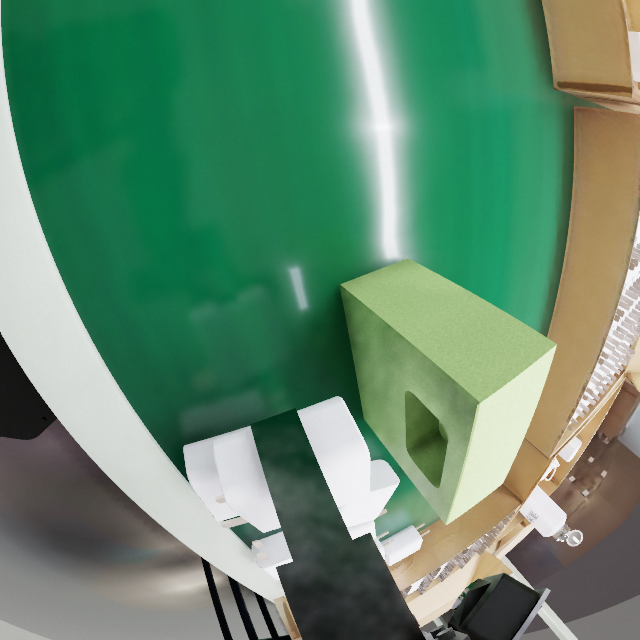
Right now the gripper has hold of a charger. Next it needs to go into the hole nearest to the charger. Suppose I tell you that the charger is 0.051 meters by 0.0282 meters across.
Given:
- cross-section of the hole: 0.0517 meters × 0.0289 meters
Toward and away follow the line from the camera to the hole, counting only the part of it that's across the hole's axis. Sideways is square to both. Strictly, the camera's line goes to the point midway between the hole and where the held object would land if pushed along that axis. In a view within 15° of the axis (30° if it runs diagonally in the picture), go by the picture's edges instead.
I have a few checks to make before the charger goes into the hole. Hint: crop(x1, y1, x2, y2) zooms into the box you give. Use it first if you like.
crop(180, 250, 570, 640)
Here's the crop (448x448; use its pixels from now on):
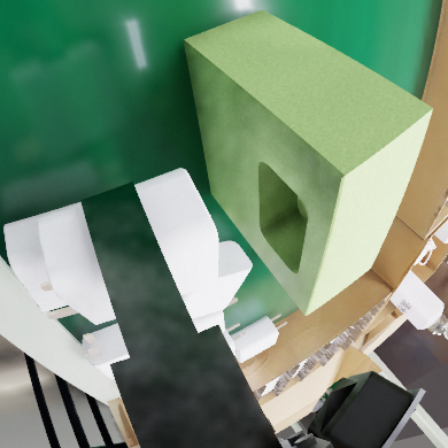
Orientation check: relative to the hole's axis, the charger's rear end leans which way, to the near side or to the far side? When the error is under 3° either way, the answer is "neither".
neither
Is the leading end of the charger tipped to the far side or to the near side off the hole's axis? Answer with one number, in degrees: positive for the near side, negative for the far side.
+1
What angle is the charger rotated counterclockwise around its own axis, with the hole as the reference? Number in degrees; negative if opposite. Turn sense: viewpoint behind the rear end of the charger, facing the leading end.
-9
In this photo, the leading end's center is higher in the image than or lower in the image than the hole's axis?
higher
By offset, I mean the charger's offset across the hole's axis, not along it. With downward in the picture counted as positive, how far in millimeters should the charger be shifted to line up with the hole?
+11.8 mm
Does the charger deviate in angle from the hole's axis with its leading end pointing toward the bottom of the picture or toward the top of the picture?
down
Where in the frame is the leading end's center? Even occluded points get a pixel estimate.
[202, 229]
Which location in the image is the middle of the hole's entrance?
[280, 222]
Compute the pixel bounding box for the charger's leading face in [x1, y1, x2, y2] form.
[183, 167, 220, 279]
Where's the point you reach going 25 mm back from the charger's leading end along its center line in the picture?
[135, 255]
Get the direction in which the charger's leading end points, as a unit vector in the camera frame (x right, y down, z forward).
[0.93, -0.32, 0.18]
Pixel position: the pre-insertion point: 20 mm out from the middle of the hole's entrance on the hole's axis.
[235, 248]
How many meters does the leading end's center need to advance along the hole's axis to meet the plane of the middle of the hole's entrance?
0.0280 m
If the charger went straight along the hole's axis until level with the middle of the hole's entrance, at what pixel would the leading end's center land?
[269, 193]
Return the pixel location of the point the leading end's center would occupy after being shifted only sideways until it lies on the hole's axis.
[215, 259]
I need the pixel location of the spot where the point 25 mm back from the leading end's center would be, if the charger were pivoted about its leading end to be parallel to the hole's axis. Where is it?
[137, 260]
